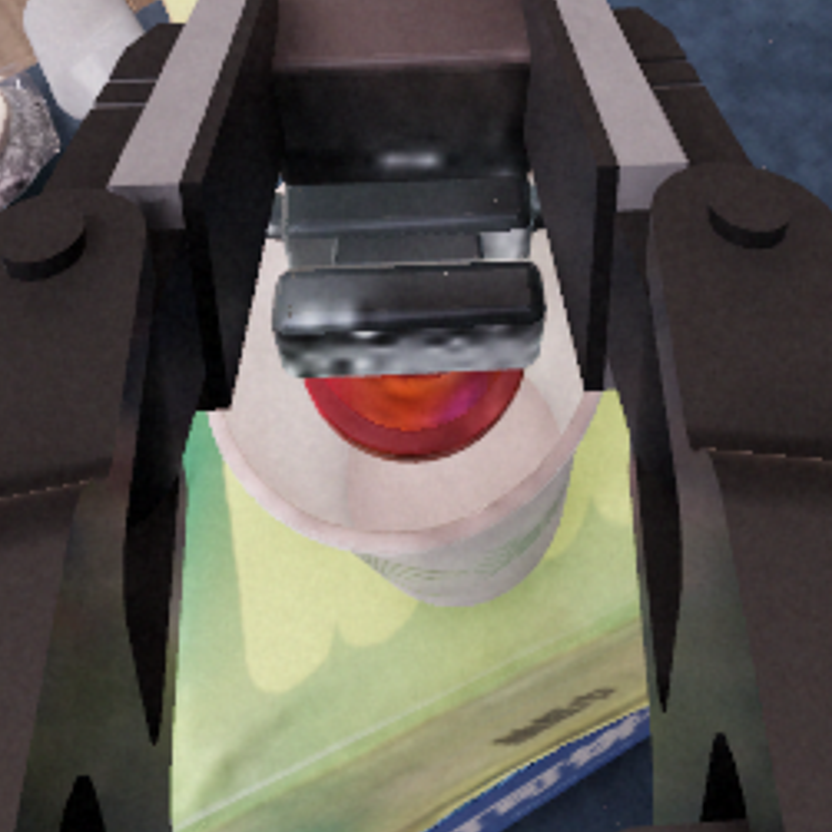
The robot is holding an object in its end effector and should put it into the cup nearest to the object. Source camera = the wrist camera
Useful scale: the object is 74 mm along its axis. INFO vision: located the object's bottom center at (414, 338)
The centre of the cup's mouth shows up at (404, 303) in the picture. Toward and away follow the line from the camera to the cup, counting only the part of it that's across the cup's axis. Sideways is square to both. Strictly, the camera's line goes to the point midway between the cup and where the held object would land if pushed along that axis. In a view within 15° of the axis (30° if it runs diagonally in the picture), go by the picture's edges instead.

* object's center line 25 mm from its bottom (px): (411, 263)
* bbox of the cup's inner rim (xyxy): [216, 140, 597, 529]
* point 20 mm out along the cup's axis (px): (383, 247)
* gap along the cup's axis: 9.4 mm
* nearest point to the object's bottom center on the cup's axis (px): (394, 278)
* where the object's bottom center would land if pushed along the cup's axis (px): (423, 363)

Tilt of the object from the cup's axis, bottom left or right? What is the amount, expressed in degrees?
7 degrees left

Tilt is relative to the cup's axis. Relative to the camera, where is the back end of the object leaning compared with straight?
Toward the camera

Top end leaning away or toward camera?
toward

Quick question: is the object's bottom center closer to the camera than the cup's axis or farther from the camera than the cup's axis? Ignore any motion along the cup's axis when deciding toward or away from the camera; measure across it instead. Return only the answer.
closer

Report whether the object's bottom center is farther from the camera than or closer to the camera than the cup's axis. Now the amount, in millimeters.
11.0 mm closer
